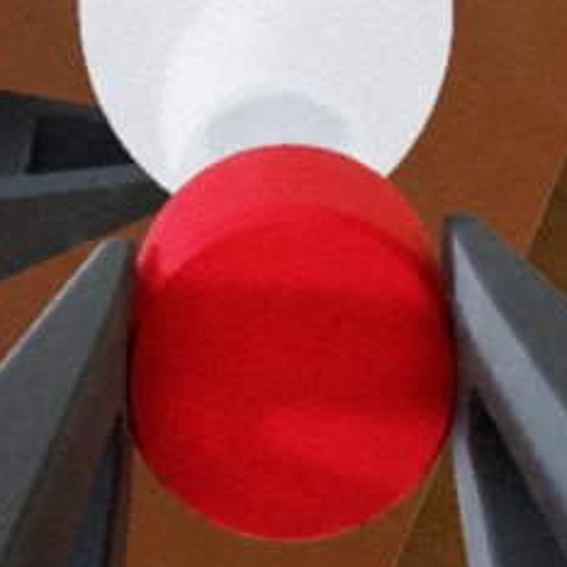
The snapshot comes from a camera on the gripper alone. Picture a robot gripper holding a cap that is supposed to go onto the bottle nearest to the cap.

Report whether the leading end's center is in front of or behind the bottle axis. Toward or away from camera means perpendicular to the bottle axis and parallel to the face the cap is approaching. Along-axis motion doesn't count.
behind

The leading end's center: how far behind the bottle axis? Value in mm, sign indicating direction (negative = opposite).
3.1
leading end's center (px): [286, 292]
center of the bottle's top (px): [279, 183]
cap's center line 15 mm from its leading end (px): [292, 377]
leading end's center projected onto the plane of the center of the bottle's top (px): [280, 208]
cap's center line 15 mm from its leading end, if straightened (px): [292, 378]
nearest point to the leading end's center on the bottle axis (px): [285, 263]
